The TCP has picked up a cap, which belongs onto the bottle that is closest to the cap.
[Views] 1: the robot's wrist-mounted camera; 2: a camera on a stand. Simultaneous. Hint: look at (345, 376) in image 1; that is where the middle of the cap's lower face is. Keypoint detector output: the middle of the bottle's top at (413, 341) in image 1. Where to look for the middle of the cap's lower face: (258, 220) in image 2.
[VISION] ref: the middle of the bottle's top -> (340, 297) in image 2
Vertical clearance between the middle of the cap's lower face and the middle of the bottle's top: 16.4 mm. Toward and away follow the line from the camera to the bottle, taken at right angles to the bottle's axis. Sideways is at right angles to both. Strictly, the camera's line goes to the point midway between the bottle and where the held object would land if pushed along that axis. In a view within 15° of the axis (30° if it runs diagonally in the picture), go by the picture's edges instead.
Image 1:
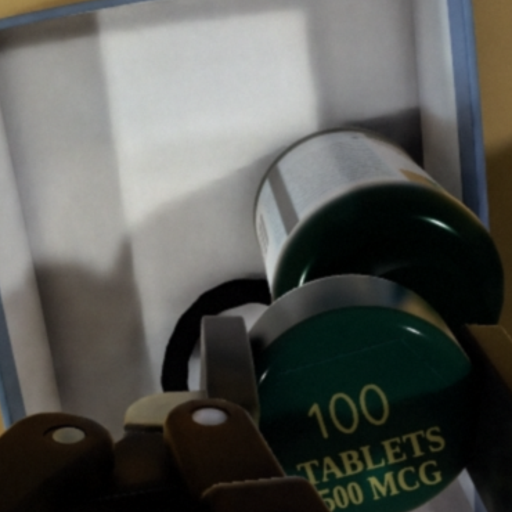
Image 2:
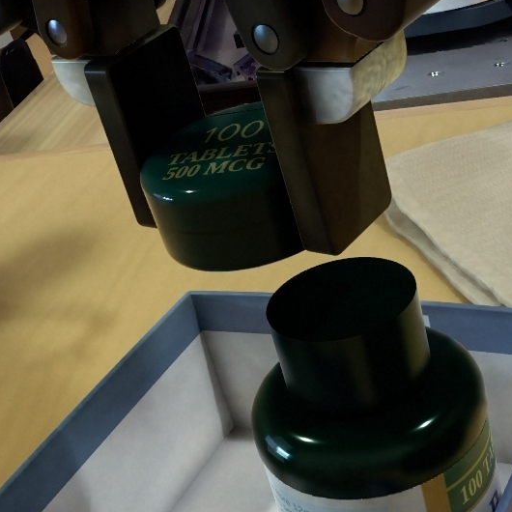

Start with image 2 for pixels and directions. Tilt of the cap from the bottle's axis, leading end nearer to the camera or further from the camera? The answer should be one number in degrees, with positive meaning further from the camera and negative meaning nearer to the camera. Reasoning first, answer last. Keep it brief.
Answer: Leading end at (258, 220)
10 mm back along its center line: (245, 176)
If it were straight, that would be at (246, 176)
The difference has a component of 0.3 px nearer to the camera
At about 2.03 px/mm, that's 0.3 / 2.03 = 0.1 mm
Its tail end leans asin(0.1 / 10) = 1° that way, so its leading end points further from the camera
Answer: 1

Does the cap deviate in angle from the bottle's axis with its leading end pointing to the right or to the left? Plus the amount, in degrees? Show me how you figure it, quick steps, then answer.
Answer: Leading end at (258, 220)
10 mm back along its center line: (245, 176)
If it were straight, that would be at (246, 176)
The difference has a component of 1.3 px to the left
At about 5.04 px/mm, that's 1.3 / 5.04 = 0.3 mm
Its tail end leans asin(0.3 / 10) = 2° that way, so its leading end points to the right
Answer: right, 2 degrees

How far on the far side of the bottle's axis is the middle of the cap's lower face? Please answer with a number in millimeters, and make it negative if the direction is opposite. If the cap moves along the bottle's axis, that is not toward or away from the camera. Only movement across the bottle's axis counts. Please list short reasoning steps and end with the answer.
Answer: Image 2: leading end at (258, 220), bottle at (340, 297)
Image 1: leading end at (345, 376), bottle at (413, 341)
Let g be the gap along the axis, d the offset away from image 2's camera, and s the offset to the right in image 2
s ≈ -12.0 mm
In image 2 it looks 19.1 mm out along the axis: 0.86 g + 0.51 d + 0.02 s = 19.1
In image 1 it looks -0.1 mm out along the axis: 0.43 g - 0.89 d - 0.16 s = -0.1
Solving: g = 16.4 mm, d = 10.2 mm
Answer: 10.2
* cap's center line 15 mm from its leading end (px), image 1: (358, 416)
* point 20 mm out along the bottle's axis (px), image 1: (438, 384)
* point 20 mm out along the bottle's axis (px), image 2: (318, 210)
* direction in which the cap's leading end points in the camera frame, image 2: [0.27, 0.81, 0.52]
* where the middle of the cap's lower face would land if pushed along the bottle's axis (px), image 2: (277, 287)
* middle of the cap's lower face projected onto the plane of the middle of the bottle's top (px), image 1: (332, 342)
